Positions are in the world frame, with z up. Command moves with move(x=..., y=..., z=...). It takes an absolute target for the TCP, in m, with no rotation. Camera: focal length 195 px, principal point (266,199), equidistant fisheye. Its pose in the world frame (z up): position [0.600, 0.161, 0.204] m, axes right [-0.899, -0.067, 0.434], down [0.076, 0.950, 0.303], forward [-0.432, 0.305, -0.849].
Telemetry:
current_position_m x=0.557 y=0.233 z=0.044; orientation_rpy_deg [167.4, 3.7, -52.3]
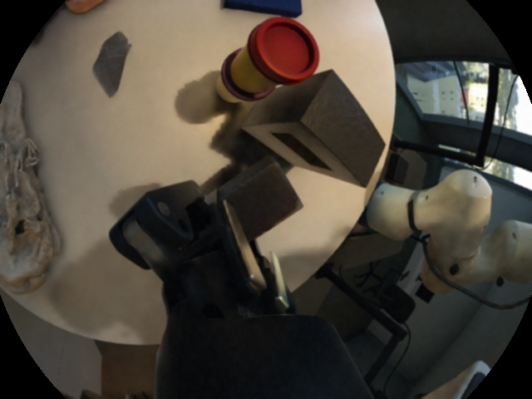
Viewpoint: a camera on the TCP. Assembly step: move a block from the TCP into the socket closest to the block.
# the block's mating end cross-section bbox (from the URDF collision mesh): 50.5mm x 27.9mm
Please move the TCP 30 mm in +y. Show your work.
Now at x=0.557 y=0.233 z=0.044
Move by x=0.000 y=0.030 z=0.000
x: 0.557 + 0.000 = 0.557
y: 0.233 + 0.030 = 0.263
z: 0.044 + 0.000 = 0.044
Answer: move(x=0.557, y=0.263, z=0.044)
